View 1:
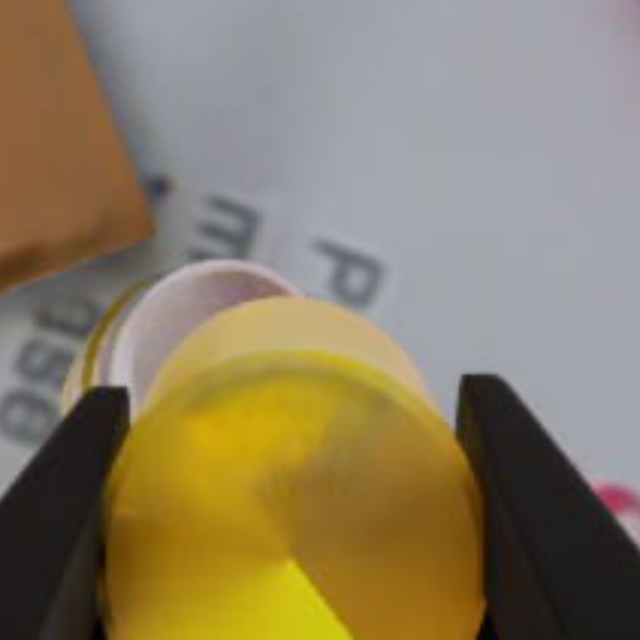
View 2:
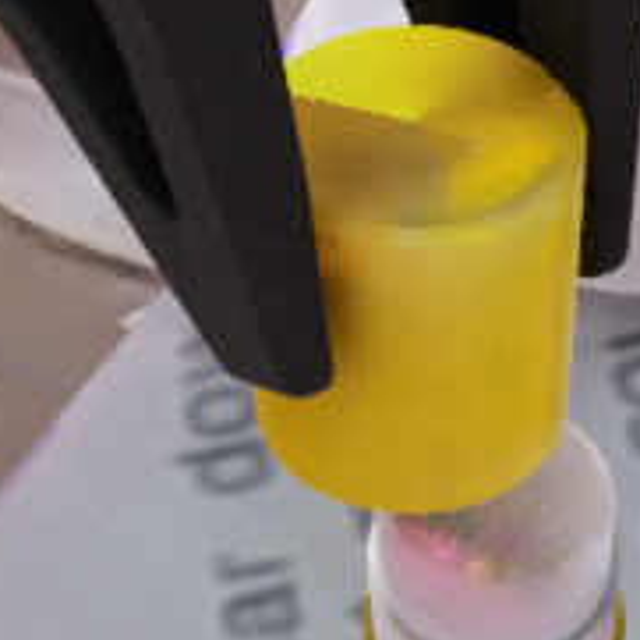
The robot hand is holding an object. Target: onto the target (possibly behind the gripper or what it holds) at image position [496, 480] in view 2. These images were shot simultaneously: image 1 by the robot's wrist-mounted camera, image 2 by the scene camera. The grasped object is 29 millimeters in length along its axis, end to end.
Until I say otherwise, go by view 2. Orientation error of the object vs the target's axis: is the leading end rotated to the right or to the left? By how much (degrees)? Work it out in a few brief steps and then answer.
Leading end at (412,396)
20 mm back along its center line: (413,213)
If it were straight, that would be at (406,268)
The difference has a component of 7.4 px to the right
At about 13.15 px/mm, that's 7.4 / 13.15 = 0.6 mm
Its back end leans asin(0.6 / 20) = 2° that way, so its leading end points to the left
So: left, 2 degrees
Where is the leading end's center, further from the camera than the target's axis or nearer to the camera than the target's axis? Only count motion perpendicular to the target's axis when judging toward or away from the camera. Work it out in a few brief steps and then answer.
Leading end at (412,396), target at (496,480)
Gap along the axis ≈ 7.2 mm
Pushed straight on, it lands at (414,437)
Its miss has a component of 44.4 px further from the camera
Scale that way ≈ 10.58 px/mm
Offset = 44.4 / 10.58 = 4.2 mm
So: further
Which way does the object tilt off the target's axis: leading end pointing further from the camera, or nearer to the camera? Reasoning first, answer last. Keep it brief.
If it were straight, the object would be seen about 29° from end-on
It's seen about 45° from end-on
Its back end leans 45 - 29 = 16° further from the camera, so its leading end points nearer to the camera
So: nearer
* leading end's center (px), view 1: (287,453)
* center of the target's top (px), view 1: (232,369)
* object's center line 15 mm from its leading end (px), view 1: (289,501)
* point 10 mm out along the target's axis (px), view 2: (497,424)
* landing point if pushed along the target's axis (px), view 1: (273,454)
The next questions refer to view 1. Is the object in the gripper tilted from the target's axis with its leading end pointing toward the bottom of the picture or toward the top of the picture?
up
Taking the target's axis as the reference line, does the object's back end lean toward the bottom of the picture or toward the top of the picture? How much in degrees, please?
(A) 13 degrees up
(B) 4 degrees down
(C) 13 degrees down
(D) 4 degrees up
C
